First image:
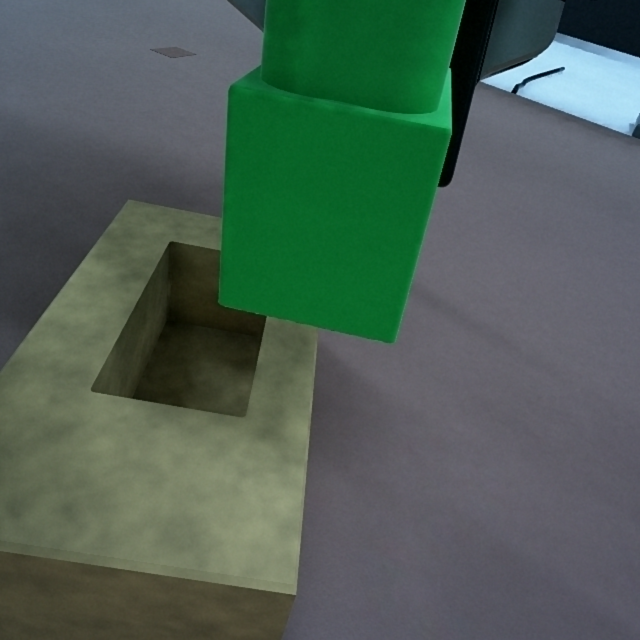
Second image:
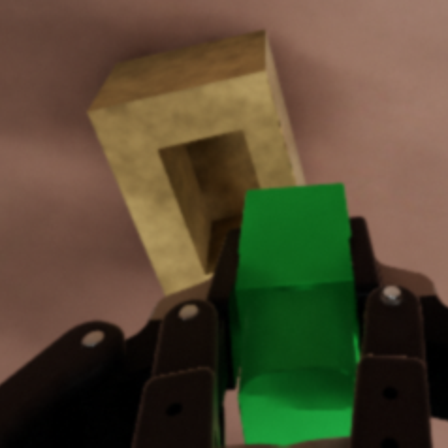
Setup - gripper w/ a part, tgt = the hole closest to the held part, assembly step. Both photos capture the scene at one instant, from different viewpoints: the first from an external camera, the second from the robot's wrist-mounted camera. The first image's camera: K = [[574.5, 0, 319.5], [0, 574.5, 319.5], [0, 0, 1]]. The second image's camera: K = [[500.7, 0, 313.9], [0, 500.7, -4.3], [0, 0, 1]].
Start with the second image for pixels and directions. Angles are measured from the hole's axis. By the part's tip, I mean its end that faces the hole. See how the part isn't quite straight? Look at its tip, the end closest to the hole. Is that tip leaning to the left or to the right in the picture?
Right
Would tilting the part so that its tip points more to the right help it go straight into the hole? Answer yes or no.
no
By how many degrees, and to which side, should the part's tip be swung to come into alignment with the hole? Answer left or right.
3.4 degrees, left
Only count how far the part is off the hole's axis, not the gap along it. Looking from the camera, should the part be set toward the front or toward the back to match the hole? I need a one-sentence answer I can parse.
It should be set toward the back.
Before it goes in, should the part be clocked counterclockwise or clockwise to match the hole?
counterclockwise
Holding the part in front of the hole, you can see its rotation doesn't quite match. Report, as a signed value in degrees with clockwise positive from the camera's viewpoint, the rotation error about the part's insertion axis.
+8.2 degrees
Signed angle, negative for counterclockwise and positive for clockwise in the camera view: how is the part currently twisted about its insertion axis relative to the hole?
8.2°
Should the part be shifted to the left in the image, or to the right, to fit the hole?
It should be shifted to the left.
